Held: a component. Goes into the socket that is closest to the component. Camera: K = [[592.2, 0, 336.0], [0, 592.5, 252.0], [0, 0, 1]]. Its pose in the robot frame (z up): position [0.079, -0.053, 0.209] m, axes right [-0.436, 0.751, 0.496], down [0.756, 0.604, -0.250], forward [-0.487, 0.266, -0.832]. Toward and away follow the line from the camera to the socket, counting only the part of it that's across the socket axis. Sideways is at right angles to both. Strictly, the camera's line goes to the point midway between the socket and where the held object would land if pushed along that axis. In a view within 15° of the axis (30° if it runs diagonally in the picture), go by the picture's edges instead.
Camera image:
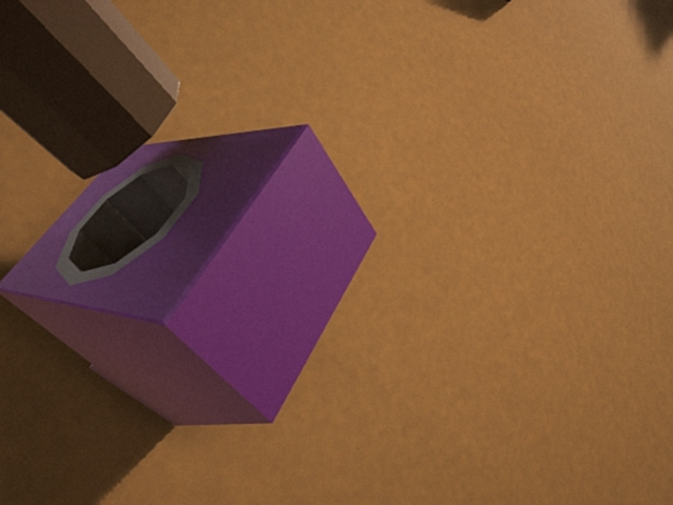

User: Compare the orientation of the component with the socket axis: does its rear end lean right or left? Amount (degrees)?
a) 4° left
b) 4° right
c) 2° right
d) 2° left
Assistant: a
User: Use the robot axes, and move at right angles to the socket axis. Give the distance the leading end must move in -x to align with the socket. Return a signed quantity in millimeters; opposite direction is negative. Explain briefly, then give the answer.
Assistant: Move right ≈ -14.2 mm, along [-0.90, 0.19, 0.39]
Move away from the camera ≈ -7.8 mm, along [-0.43, -0.39, -0.81]
x: -14.2 × -0.9 + -7.8 × -0.43 = 16.1 mm
Answer: -16.1
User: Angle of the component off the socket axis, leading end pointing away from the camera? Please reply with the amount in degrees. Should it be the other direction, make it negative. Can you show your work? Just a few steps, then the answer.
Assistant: Leading end at x=126, y=127
30 mm back along its center line: x=28, y=29
If it were straight, that would be at x=36, y=23
The difference has a component of 0.4 px towards the camera
At about 0.57 px/mm, that's 0.4 / 0.57 = 0.7 mm
Its rear end leans asin(0.7 / 30) = 1° that way, so its leading end points away from the camera
Answer: 1
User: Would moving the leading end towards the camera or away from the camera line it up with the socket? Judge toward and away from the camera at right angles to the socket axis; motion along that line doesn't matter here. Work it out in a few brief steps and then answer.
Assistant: Leading end at x=126, y=127, socket at x=129, y=214
Gap along the axis ≈ 14.9 mm
Pushed straight in, it lands at x=164, y=171
Its miss has a component of 11.4 px away from the camera
Scale that way ≈ 1.47 px/mm
Offset = 11.4 / 1.47 = 7.8 mm
Answer: Towards
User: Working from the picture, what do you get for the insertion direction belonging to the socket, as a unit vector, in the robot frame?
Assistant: [0.00, 0.90, -0.44]
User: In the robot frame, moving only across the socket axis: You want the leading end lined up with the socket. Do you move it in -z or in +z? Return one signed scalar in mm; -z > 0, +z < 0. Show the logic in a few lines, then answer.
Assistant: Move right ≈ -14.2 mm, along [-0.90, 0.19, 0.39]
Move away from the camera ≈ -7.8 mm, along [-0.43, -0.39, -0.81]
z: -14.2 × 0.39 + -7.8 × -0.81 = 0.8 mm
Answer: -0.8
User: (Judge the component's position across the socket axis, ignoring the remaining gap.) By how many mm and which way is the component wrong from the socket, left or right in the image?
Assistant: 14.2 mm right
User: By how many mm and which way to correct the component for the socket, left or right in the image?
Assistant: 14.2 mm left
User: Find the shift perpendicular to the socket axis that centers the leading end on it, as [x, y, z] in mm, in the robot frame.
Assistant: [16.2, 0.4, 0.8]
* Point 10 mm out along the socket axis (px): x=101, y=186
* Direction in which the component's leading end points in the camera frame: [0.50, 0.59, 0.63]
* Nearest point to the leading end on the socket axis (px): x=87, y=171
